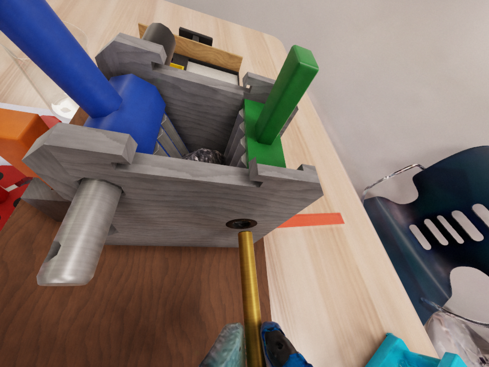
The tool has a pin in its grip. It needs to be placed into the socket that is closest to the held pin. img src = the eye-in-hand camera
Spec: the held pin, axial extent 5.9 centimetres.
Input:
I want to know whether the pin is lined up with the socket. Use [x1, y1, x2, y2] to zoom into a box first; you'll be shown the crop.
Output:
[200, 200, 300, 300]
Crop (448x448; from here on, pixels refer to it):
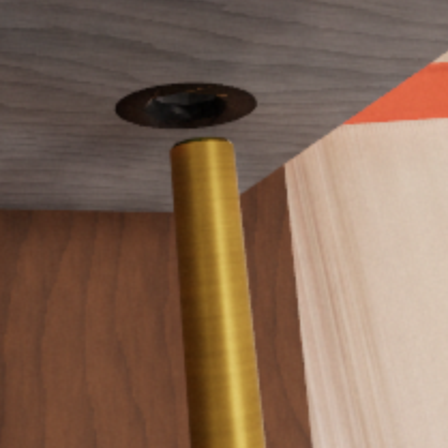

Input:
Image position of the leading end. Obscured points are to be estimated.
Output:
(201, 143)

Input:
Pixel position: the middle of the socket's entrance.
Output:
(186, 106)

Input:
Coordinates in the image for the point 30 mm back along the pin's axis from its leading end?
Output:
(225, 423)

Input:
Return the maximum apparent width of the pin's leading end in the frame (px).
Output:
64 px

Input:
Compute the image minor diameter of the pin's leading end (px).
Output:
15 px

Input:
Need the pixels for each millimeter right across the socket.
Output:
7.9

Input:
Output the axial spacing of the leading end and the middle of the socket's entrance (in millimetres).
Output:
5 mm

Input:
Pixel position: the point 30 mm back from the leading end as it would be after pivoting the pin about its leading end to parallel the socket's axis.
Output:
(208, 425)

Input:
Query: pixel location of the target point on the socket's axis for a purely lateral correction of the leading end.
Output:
(187, 143)

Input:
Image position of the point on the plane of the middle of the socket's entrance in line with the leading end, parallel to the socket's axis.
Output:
(200, 106)

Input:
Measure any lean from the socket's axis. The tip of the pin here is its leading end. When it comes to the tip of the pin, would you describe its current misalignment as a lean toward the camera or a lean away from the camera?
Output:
Toward

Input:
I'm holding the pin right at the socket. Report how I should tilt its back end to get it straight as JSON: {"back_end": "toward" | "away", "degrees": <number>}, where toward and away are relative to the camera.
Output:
{"back_end": "toward", "degrees": 3}

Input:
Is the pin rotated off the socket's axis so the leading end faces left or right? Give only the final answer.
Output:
left
